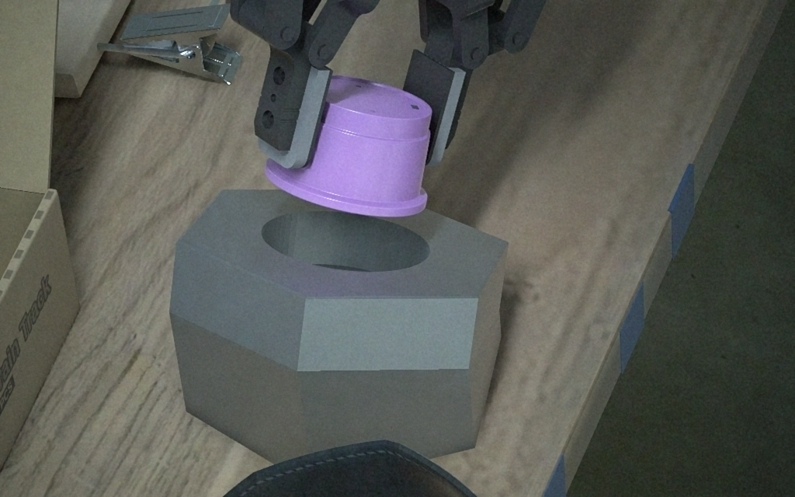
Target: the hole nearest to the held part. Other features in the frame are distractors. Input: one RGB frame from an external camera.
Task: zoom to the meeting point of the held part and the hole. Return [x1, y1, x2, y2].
[150, 0, 520, 370]
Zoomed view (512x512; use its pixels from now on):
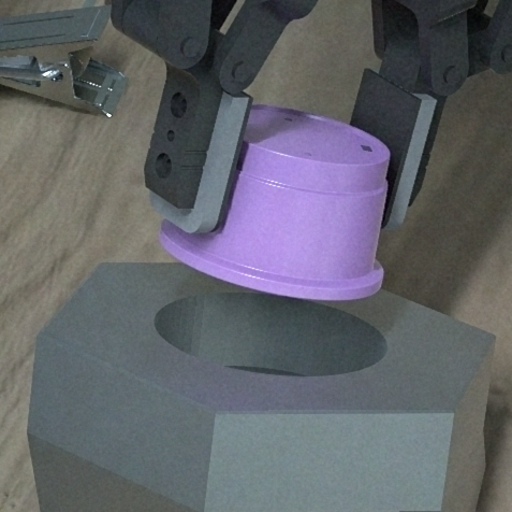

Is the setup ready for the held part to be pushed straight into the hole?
Not yet. Tilt the held part's back end 6 degrees to the left and 3 degrees nearer to the camera, pivoting on its leading end. Move the held part 2.5 mm to the right and 2.3 mm nearer to the camera. Then guide it straight in.
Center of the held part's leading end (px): [269, 260]
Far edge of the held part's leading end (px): [273, 229]
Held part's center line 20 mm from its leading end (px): [286, 186]
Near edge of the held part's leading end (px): [266, 292]
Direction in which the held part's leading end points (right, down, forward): [-0.22, 0.93, 0.29]
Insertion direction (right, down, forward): [-0.12, 0.93, 0.34]
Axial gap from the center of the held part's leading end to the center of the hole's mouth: 18.7 mm
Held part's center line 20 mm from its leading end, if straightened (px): [278, 185]
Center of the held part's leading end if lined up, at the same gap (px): [279, 264]
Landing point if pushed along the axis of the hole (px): [261, 329]
